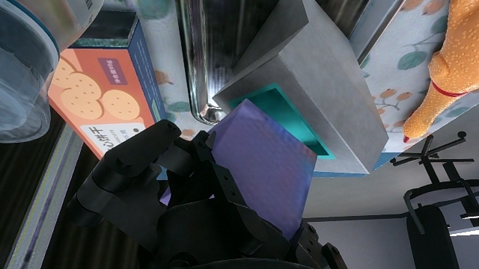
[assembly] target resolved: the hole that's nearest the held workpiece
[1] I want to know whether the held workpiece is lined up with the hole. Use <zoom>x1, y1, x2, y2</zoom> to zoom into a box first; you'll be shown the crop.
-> <zoom>160, 0, 360, 200</zoom>
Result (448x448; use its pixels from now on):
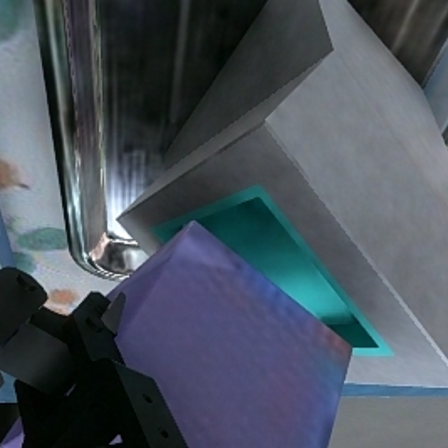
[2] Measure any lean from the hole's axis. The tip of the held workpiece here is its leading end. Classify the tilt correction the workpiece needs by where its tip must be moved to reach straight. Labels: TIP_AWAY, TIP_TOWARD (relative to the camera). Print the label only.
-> TIP_TOWARD
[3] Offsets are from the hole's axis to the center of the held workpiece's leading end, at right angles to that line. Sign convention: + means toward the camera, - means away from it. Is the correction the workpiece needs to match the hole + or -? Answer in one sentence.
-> The correction is -.
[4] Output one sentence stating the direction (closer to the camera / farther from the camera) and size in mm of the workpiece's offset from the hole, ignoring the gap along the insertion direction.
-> The workpiece is 3.7 mm closer to the camera.
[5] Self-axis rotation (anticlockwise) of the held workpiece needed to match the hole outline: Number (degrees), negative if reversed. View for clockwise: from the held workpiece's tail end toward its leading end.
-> -9
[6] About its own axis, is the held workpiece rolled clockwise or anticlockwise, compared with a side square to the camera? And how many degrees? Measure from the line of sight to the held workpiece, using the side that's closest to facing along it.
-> clockwise, 19°
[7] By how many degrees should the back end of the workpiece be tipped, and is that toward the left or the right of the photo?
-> 11°, toward the left.
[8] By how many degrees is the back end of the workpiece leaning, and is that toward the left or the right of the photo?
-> 11°, toward the right.
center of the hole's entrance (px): (258, 285)
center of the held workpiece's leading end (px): (214, 321)
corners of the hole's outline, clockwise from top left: (159, 234), (252, 188), (380, 347), (262, 351)
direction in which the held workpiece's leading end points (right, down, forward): [0.38, -0.69, 0.61]
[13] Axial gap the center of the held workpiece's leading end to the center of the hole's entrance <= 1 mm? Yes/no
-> no
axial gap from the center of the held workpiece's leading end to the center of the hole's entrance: 25.7 mm
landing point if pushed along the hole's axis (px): (253, 274)
